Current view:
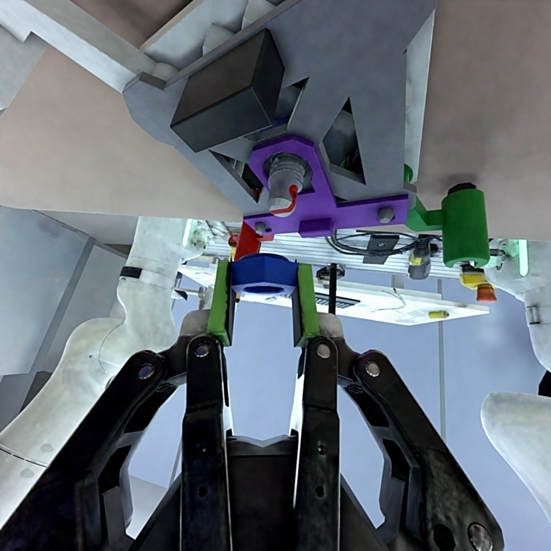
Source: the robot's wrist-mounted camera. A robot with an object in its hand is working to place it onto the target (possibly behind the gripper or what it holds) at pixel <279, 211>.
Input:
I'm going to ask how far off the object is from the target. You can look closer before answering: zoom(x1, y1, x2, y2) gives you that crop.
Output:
zoom(190, 190, 340, 340)
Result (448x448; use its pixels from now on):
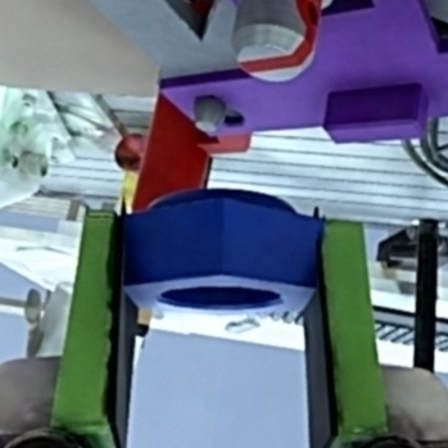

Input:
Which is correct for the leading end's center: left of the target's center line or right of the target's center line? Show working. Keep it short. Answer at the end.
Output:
Leading end at [222, 212], target at [268, 64]
Gap along the axis ≈ 29.5 mm
Pushed straight on, it lands at [250, 69]
Its miss has a component of 17.0 px left
Scale that way ≈ 5.26 px/mm
Offset = 17.0 / 5.26 = 3.2 mm
Answer: Left

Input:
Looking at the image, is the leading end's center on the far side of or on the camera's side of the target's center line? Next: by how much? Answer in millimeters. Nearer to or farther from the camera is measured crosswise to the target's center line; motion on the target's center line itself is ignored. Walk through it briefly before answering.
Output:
Leading end at [222, 212], target at [268, 64]
Gap along the axis ≈ 29.5 mm
Pushed straight on, it lands at [250, 69]
Its miss has a component of 8.8 px away from the camera
Scale that way ≈ 2.82 px/mm
Offset = 8.8 / 2.82 = 3.1 mm
Answer: Far side, 3.1 mm

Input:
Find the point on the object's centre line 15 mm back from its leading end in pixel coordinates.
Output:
[220, 293]

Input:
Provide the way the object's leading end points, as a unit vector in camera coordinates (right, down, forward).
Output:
[0.00, -0.97, 0.25]

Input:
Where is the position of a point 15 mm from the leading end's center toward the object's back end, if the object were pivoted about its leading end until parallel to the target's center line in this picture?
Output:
[206, 292]

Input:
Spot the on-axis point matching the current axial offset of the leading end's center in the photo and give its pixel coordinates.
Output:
[240, 210]

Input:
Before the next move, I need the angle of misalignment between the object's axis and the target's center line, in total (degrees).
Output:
10°
